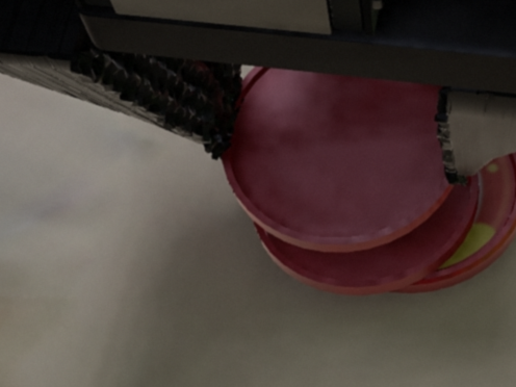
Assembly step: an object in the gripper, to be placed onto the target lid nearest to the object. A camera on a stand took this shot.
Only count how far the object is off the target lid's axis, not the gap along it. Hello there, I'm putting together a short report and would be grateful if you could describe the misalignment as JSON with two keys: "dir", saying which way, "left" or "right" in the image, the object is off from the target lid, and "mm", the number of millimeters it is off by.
{"dir": "left", "mm": 2}
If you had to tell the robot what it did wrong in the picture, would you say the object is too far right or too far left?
I'd say it's too far left.
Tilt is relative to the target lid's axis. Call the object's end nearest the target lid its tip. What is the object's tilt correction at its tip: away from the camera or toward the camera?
The tip needs 7° toward the camera.
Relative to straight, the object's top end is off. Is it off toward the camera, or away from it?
toward
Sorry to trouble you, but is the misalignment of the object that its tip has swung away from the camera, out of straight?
Yes
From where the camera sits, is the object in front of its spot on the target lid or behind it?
behind
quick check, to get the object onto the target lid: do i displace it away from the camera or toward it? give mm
toward the camera, 1 mm
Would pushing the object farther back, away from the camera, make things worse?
Yes
